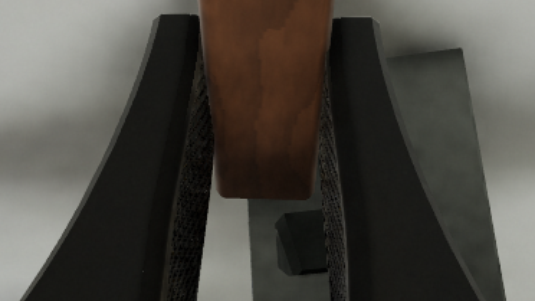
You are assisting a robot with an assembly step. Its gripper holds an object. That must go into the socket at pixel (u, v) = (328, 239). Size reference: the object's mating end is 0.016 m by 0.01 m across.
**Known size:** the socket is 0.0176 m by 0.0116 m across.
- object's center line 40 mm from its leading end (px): (266, 45)
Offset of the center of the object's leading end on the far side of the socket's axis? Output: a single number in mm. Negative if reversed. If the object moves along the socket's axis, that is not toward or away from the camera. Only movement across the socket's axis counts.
10
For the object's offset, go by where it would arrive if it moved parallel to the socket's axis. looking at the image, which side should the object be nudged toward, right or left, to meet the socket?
right
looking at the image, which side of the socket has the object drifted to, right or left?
left
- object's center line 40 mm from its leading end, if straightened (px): (220, 42)
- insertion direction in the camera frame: [0.21, 0.45, 0.86]
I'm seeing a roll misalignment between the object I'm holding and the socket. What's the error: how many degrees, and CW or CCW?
5° CW
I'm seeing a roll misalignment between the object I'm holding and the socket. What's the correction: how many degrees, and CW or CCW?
5° CCW
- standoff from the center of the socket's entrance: 11 mm
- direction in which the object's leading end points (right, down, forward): [0.07, 0.44, 0.89]
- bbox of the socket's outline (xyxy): [274, 203, 384, 277]
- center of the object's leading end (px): (265, 175)
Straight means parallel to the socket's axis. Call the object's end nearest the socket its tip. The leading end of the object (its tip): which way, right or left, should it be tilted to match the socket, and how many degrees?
Right, 8°
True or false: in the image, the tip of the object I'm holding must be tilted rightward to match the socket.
True
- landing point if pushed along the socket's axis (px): (274, 201)
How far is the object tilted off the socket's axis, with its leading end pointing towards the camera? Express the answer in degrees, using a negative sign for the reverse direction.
-3
